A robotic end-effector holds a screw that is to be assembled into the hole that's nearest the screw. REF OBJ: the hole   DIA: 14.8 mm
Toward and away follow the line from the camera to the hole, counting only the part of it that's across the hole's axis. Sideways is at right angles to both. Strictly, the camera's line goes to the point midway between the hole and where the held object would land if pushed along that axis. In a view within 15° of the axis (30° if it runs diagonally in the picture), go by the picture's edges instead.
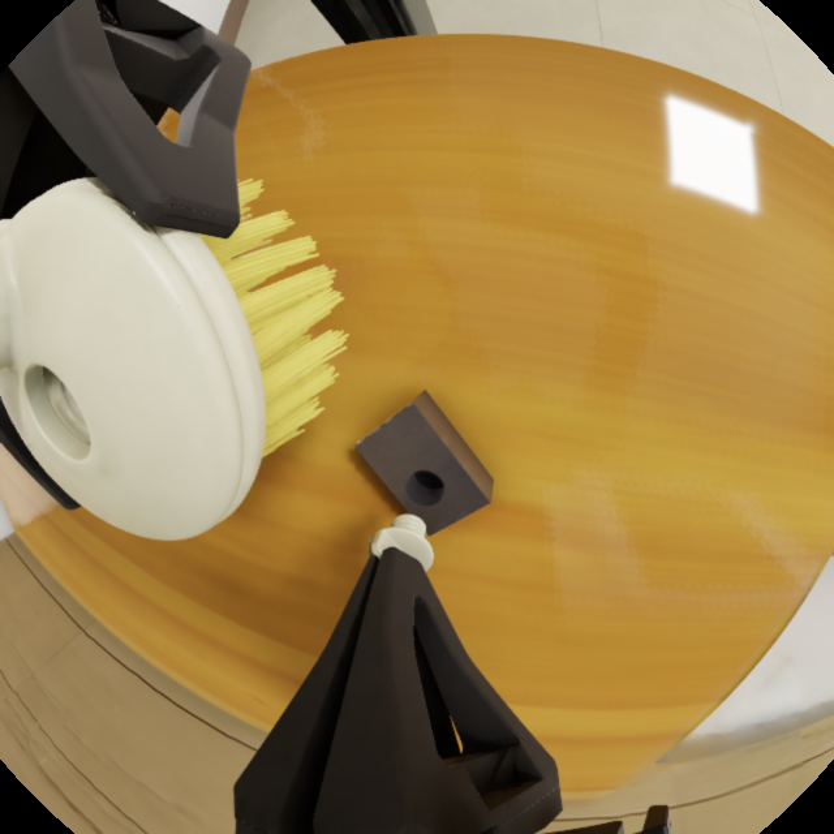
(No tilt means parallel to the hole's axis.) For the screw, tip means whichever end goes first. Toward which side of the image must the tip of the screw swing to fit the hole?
Right
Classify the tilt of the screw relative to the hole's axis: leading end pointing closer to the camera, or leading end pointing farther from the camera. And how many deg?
1° closer
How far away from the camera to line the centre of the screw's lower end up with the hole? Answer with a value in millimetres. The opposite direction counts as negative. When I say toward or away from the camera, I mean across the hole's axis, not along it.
-6
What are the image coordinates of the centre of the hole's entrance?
(424,488)
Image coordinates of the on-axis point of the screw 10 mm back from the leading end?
(404,543)
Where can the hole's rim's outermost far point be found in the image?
(417,504)
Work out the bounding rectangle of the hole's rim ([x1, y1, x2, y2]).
[405, 470, 444, 506]
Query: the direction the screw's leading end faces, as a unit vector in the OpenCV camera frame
[0.16, -0.32, 0.93]
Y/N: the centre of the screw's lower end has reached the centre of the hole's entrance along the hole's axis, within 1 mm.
No
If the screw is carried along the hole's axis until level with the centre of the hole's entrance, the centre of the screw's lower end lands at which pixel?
(421,501)
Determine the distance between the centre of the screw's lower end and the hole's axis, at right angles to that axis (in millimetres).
6
